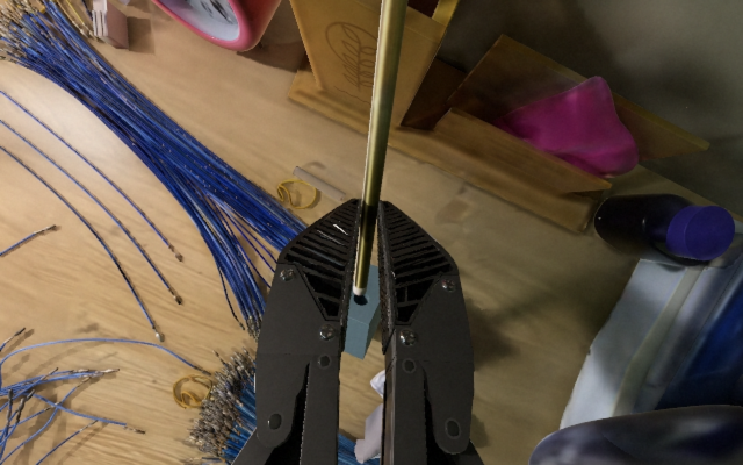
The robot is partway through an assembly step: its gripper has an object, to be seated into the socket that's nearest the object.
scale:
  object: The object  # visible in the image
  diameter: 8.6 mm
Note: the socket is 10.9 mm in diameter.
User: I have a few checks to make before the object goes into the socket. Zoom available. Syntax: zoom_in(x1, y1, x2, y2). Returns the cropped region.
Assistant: zoom_in(280, 230, 400, 350)
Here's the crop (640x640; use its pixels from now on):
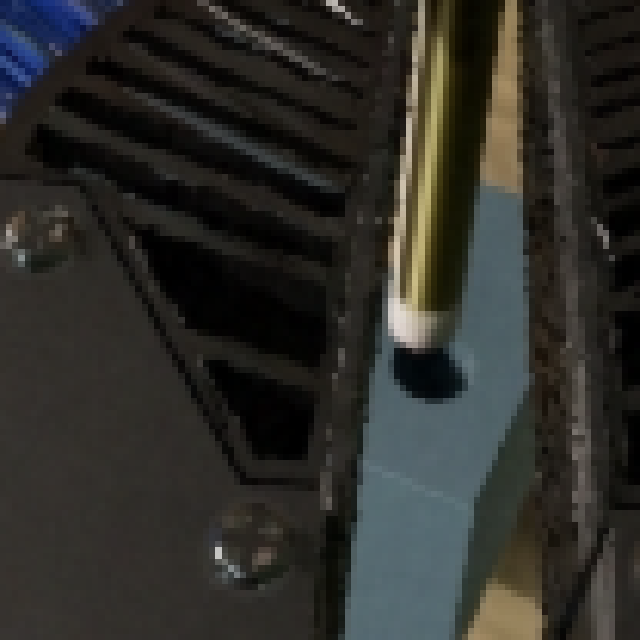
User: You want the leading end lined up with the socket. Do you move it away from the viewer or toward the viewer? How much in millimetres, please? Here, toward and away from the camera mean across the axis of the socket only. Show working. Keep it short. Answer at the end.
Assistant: Leading end at (423, 326), socket at (433, 365)
Gap along the axis ≈ 9.5 mm
Pushed straight in, it lands at (418, 375)
Its miss has a component of 11.2 px toward the viewer
Scale that way ≈ 6.59 px/mm
Offset = 11.2 / 6.59 = 1.7 mm
So: away, 1.7 mm
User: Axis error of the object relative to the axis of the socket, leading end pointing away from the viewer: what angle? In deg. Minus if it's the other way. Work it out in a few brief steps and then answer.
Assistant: Leading end at (423, 326)
30 mm back along its center line: (446, 137)
If it were straight, that would be at (443, 148)
The difference has a component of 12.3 px away from the viewer
At about 6.47 px/mm, that's 12.3 / 6.47 = 1.9 mm
Its back end leans asin(1.9 / 30) = 4° that way, so its leading end points toward the viewer
So: -4
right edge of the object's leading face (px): (458, 331)
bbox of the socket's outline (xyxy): [391, 330, 475, 402]
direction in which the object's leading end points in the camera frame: [-0.11, 0.81, 0.57]
